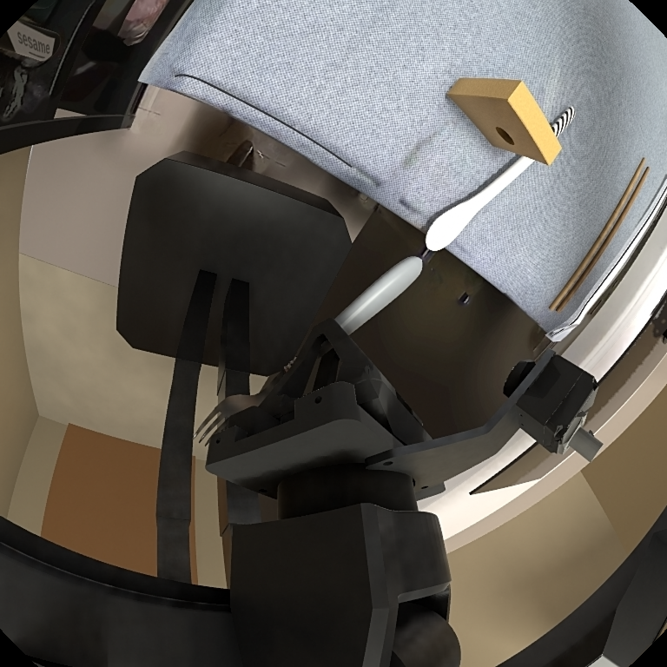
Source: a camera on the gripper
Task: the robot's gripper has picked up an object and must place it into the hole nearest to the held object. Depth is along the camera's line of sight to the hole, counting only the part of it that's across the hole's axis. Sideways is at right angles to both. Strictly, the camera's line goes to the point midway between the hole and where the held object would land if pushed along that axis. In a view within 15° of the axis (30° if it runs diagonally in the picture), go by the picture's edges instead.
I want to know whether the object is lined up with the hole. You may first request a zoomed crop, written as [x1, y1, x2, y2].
[290, 30, 610, 350]
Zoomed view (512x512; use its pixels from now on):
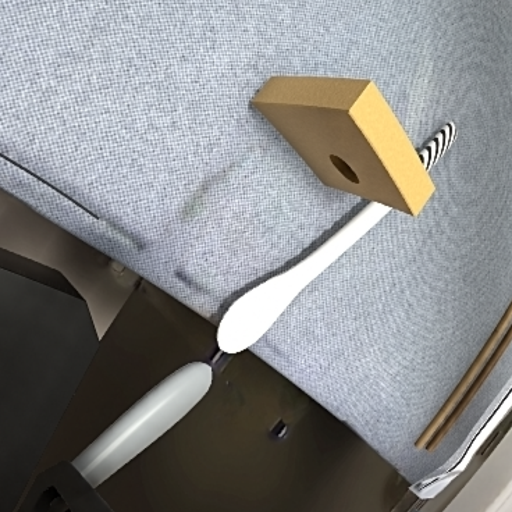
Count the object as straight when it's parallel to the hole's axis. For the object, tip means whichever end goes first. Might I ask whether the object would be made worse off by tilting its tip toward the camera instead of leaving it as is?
No
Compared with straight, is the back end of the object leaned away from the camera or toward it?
Toward the camera
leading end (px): [210, 367]
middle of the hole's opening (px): [344, 169]
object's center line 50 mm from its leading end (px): [115, 447]
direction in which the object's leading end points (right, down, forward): [0.76, -0.65, -0.06]
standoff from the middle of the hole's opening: 10.01 cm
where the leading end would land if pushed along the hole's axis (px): [352, 177]
